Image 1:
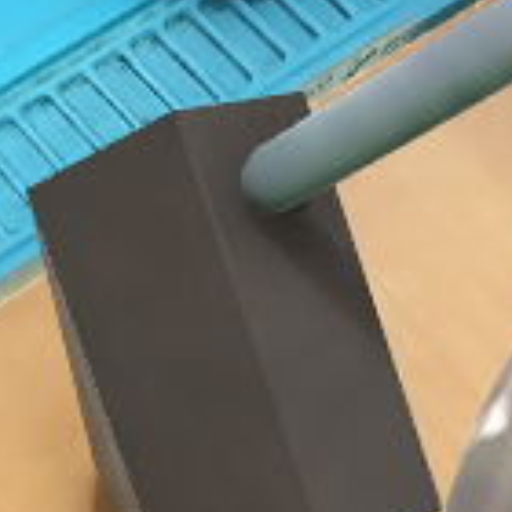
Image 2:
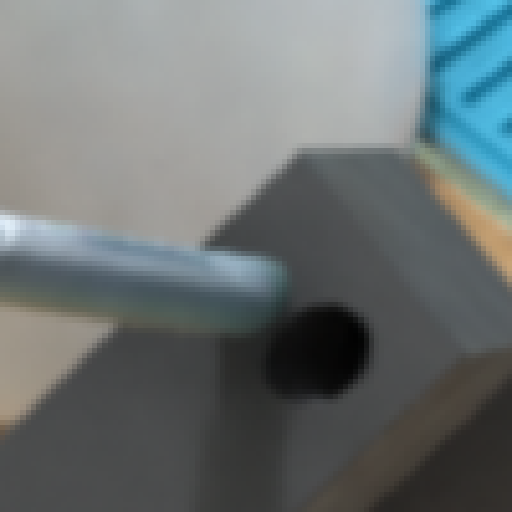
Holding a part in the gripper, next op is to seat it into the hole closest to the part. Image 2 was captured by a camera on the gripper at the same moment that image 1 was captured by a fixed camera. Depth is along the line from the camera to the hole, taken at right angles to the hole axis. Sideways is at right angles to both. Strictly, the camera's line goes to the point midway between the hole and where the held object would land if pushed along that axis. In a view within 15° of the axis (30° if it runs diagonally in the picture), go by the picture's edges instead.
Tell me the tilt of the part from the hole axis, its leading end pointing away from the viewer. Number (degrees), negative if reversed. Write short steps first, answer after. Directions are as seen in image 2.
If it were straight, the part would be seen about 20° from end-on
It's seen about 19° from end-on
Its rear end leans 20 - 19 = 1° toward the viewer, so its leading end points away from the viewer
Answer: 1
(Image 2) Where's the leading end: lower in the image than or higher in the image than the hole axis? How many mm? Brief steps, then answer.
Leading end at (260, 298), hole at (316, 354)
Gap along the axis ≈ 0.4 mm
Pushed straight in, it lands at (262, 298)
Its miss has a component of 64.4 px toward the top of the picture
Scale that way ≈ 15.33 px/mm
Offset = 64.4 / 15.33 = 4.2 mm
Answer: 4.2 mm higher
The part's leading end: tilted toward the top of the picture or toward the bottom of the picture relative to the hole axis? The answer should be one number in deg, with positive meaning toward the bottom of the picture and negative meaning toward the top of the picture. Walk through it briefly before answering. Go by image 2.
Leading end at (260, 298)
30 mm back along its center line: (101, 271)
If it were straight, that would be at (95, 322)
The difference has a component of 49.0 px toward the top of the picture
At about 17.16 px/mm, that's 49.0 / 17.16 = 2.9 mm
Its rear end leans asin(2.9 / 30) = 6° that way, so its leading end points toward the bottom of the picture
Answer: 6
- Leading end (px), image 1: (254, 190)
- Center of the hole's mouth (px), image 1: (285, 178)
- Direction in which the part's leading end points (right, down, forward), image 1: [-0.66, 0.19, 0.73]
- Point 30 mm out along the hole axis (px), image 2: (157, 385)
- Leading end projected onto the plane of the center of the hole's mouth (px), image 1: (250, 191)
